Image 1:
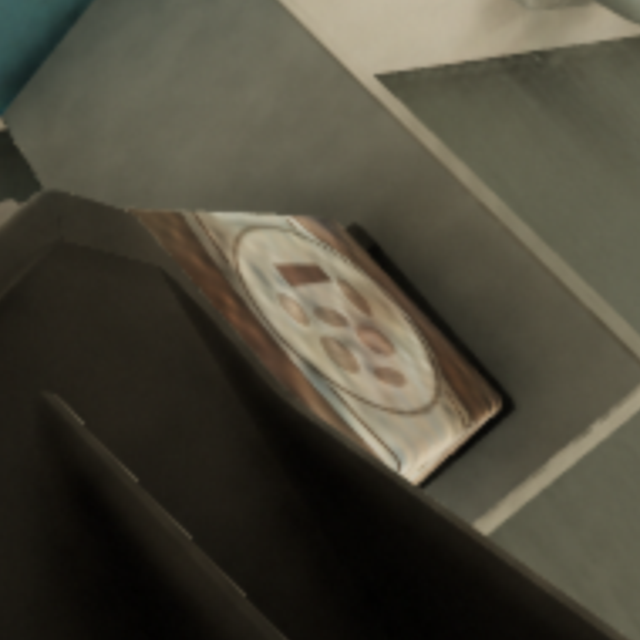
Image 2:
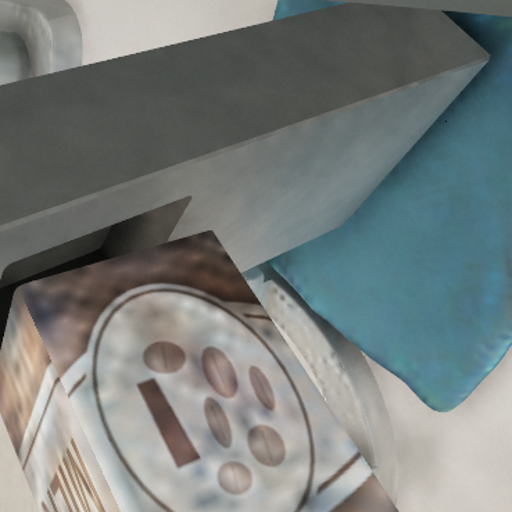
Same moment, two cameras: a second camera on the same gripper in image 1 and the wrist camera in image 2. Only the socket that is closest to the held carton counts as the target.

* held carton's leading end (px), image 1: [331, 383]
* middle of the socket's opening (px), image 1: [347, 384]
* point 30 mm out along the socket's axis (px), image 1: [253, 387]
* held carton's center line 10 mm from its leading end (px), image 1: [303, 392]
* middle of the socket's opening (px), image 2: [80, 285]
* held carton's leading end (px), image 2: [98, 314]
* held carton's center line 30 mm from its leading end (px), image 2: [178, 470]
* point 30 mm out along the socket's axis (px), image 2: [170, 429]
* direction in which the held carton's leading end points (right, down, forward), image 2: [-0.43, -0.73, 0.52]
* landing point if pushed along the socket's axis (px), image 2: [80, 285]
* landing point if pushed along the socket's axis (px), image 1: [348, 382]
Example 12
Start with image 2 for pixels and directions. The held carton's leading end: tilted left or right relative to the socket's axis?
right
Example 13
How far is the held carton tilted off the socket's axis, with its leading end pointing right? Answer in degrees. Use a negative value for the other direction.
4
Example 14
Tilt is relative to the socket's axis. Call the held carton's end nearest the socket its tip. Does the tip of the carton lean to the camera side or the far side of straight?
It leans to the far side, by 6°.
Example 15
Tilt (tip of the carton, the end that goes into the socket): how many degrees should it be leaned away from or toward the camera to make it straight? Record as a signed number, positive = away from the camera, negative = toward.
-6°
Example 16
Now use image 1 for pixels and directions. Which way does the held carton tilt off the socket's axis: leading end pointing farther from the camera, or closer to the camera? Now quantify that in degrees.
farther, 1 degree
